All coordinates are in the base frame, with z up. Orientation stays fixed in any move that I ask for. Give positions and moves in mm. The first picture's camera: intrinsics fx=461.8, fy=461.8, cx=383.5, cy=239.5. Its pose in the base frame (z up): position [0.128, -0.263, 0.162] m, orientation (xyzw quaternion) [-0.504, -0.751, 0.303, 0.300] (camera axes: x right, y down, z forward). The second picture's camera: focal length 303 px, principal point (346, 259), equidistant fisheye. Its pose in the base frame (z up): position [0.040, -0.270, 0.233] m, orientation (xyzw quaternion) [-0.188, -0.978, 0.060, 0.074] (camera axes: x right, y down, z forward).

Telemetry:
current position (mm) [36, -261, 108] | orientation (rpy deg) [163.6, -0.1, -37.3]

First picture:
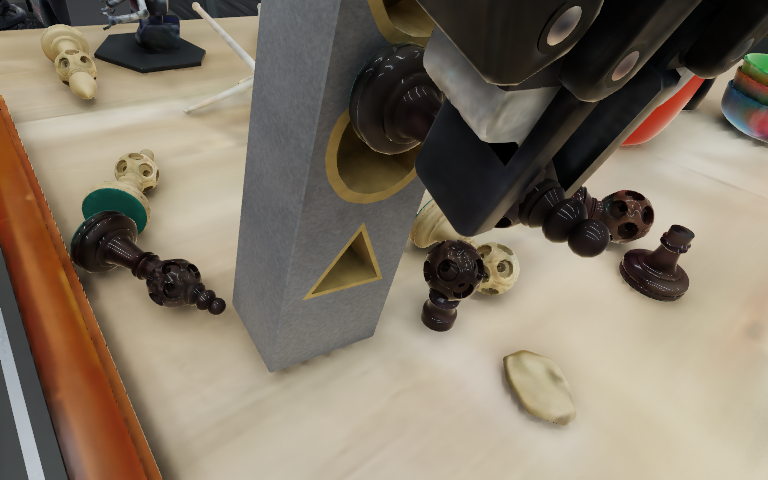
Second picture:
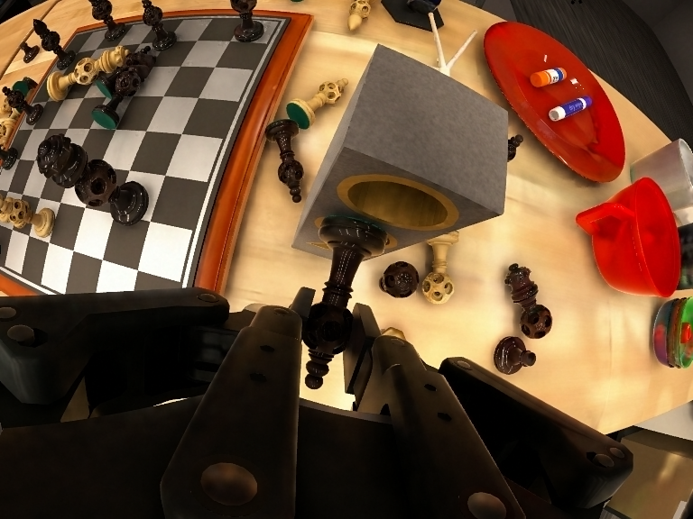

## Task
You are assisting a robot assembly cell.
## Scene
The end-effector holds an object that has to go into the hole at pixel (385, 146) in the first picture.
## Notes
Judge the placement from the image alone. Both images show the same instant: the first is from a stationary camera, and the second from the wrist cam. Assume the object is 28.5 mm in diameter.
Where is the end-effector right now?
[36, -261, 108]

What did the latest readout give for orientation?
[163.6, -0.1, -37.3]

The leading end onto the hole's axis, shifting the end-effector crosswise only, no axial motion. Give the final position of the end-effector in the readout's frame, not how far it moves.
[34, -260, 91]
